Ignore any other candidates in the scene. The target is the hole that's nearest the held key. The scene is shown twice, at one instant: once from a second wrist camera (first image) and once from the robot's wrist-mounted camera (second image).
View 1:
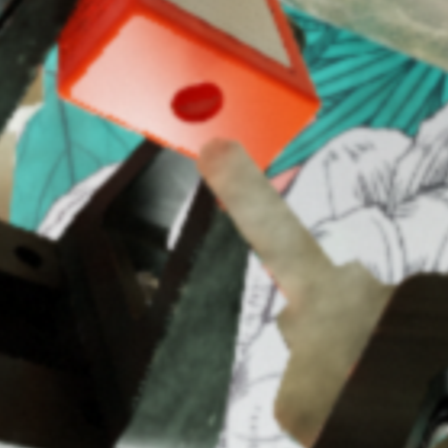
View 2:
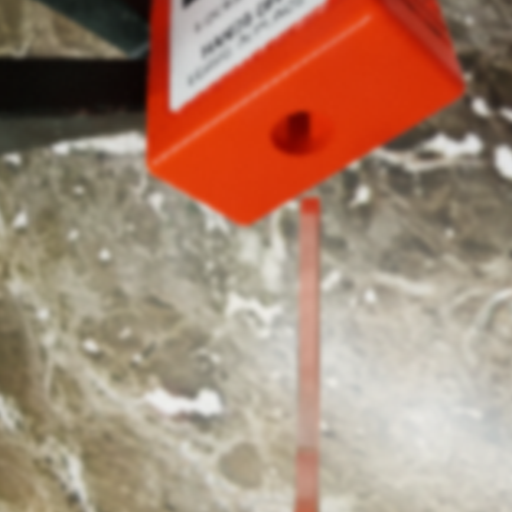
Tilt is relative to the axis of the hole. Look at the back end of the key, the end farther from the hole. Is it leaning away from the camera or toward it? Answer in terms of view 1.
Away
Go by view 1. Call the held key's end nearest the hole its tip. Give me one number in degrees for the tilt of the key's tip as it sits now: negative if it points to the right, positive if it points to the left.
+18°
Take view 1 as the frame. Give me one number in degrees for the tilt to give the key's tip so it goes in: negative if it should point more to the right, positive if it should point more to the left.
-18°
